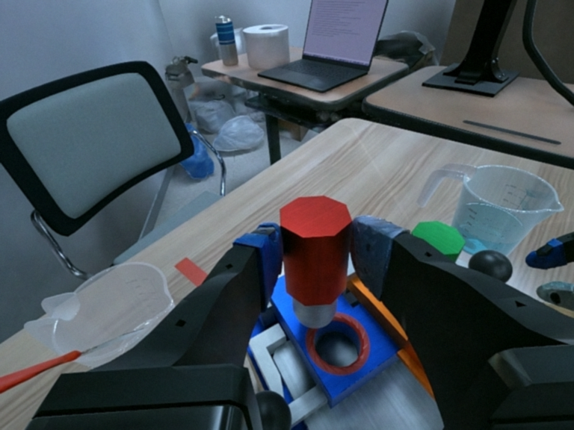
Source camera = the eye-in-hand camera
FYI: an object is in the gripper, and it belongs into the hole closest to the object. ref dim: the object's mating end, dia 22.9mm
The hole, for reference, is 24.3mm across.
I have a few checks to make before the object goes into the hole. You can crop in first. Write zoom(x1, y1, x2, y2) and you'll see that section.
zoom(250, 140, 490, 380)
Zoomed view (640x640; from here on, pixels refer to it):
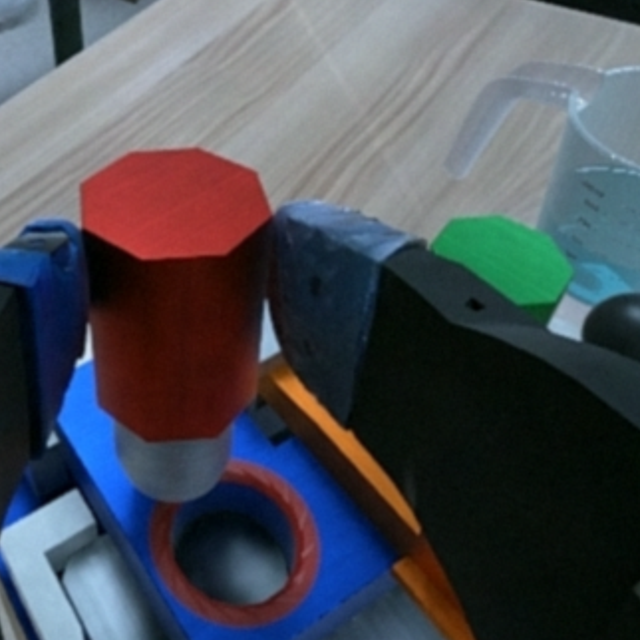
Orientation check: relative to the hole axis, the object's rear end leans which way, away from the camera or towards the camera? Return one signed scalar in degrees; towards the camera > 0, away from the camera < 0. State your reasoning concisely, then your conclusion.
If it were straight, the object would be seen about 30° from end-on
It's seen about 36° from end-on
Its rear end leans 36 - 30 = 6° away from the camera, so its bottom points towards the camera
Answer: -6
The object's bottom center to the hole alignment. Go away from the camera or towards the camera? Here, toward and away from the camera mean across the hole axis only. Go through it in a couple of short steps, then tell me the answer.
Bottom at [172, 457], hole at [233, 536]
Gap along the axis ≈ 9.8 mm
Pushed straight in, it lands at [172, 481]
Its miss has a component of 47.4 px away from the camera
Scale that way ≈ 4.77 px/mm
Offset = 47.4 / 4.77 = 9.9 mm
Answer: Towards
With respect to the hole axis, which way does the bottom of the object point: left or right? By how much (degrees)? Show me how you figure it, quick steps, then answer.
Bottom at [172, 457]
50 mm back along its center line: [172, 265]
If it were straight, that would be at [172, 289]
The difference has a component of 2.0 px left
At about 6.32 px/mm, that's 2.0 / 6.32 = 0.3 mm
Its rear end leans asin(0.3 / 50) = 0° that way
Answer: 0 degrees
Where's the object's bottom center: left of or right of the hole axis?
Left
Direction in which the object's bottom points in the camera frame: [0.06, 0.81, 0.58]
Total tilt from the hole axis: 6 degrees
